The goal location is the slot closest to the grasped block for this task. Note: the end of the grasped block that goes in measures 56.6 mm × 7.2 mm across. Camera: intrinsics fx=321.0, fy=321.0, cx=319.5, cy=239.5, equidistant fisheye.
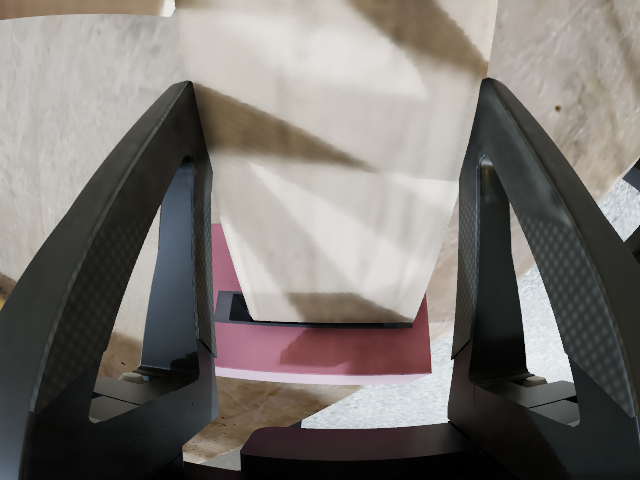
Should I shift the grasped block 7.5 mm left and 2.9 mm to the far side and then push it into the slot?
Not yet. Tilt the grasped block's tail end 3° left and 16° to the near side, pivoting on its leading end. Then make that move, and guide it straight in.
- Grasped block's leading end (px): [333, 314]
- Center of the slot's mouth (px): [311, 310]
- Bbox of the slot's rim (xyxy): [228, 293, 396, 325]
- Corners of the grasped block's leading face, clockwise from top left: [256, 304], [410, 306], [413, 322], [253, 320]
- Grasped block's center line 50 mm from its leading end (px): [336, 195]
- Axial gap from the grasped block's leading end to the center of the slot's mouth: 1.6 mm
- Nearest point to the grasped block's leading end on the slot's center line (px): [311, 309]
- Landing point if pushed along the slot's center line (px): [333, 316]
